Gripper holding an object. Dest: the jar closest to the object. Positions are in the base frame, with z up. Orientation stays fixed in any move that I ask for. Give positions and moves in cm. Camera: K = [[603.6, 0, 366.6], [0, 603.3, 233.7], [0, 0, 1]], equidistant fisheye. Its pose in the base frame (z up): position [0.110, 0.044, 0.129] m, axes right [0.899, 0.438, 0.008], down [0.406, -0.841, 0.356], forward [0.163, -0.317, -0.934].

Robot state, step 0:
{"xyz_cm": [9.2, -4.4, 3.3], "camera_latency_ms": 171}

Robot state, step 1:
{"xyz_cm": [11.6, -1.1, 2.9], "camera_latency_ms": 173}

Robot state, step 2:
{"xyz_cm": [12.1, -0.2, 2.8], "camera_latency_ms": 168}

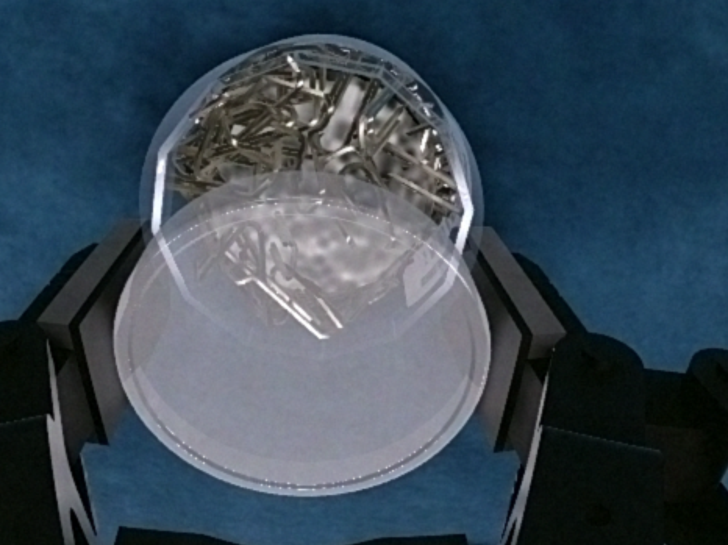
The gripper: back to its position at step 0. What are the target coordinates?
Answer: [9.2, -4.4, 3.3]
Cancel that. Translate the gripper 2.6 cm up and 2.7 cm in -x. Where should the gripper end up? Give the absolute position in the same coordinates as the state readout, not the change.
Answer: [9.4, -0.2, 5.4]
